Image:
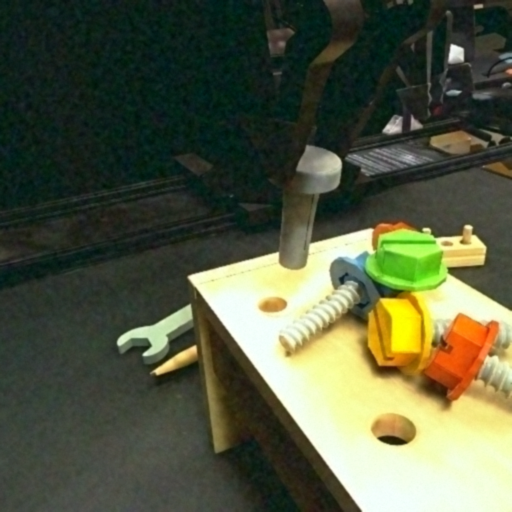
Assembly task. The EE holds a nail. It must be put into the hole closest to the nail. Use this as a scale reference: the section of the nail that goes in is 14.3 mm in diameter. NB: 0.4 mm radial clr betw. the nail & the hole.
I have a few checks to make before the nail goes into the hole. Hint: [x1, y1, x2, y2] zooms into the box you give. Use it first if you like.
[230, 160, 440, 370]
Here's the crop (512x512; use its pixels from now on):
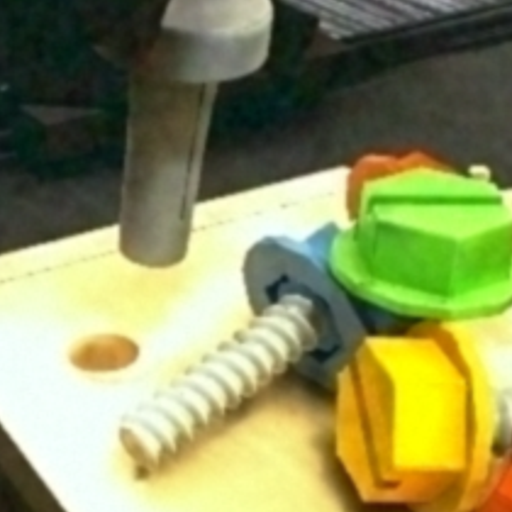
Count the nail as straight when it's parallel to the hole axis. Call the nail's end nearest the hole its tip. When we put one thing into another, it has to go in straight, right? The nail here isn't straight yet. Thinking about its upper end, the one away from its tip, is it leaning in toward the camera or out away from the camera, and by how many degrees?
In toward the camera, 6 degrees.
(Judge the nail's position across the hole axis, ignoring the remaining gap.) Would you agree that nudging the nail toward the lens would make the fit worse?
No
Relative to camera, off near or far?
Far
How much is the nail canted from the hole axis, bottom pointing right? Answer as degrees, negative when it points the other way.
-7
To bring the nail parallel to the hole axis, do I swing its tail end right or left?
Left
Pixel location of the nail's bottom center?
(152, 249)
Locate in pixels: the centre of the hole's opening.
(103, 352)
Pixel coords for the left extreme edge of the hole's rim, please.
(66, 353)
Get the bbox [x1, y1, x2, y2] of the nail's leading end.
[117, 230, 187, 268]
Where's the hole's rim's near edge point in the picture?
(103, 372)
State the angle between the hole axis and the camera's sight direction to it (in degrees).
58°
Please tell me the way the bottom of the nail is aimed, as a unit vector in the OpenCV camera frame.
[-0.07, 0.84, 0.54]
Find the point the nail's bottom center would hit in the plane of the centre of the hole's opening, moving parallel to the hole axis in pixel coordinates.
(155, 346)
